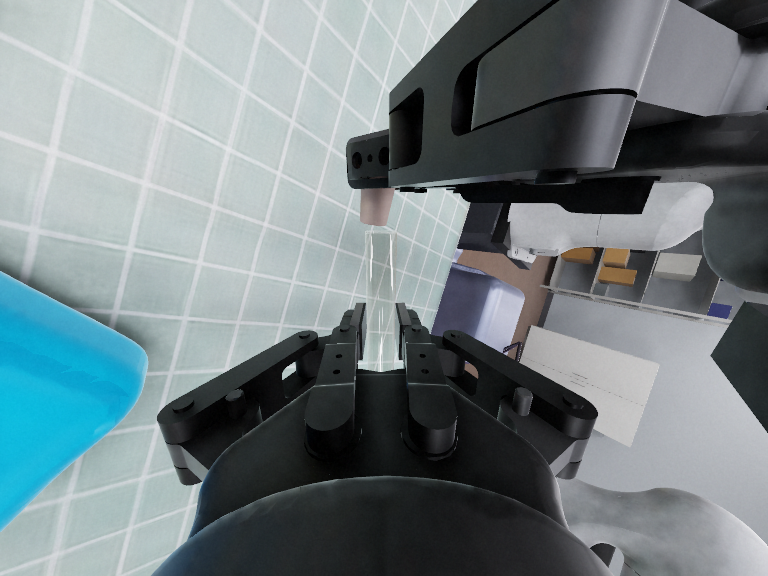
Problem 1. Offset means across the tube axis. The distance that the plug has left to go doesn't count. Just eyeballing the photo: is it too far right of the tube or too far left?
It's too far left.

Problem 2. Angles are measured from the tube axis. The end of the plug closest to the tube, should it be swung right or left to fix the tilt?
It should be swung right.

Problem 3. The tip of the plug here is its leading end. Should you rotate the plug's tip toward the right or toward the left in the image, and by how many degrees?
Toward the right, 8°

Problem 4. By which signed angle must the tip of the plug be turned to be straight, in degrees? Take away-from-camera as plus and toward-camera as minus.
-8°

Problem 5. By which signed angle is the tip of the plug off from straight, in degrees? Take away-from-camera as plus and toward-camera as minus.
+8°

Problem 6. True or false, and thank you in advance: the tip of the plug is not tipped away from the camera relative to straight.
False
